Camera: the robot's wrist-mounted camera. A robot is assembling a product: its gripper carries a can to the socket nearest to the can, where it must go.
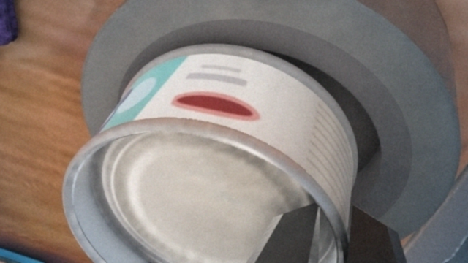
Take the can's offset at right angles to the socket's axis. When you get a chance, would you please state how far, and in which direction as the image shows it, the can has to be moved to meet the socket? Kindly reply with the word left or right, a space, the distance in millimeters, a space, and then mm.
right 5.8 mm

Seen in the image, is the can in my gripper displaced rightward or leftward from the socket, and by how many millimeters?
Leftward, 5.8 mm

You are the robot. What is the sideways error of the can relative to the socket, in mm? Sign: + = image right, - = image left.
-5.8 mm

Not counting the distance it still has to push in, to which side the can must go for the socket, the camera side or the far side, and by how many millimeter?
To the far side, 1.5 mm.

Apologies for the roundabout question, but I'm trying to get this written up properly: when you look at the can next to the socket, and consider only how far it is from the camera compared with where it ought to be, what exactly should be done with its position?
Move it farther from the camera

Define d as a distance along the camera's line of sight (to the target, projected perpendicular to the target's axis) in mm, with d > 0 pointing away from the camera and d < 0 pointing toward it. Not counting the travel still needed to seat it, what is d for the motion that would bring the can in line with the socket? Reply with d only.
1.5

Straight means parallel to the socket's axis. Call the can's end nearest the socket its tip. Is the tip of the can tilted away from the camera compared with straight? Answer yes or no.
yes

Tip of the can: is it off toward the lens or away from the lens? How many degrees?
Away from the lens, 4°
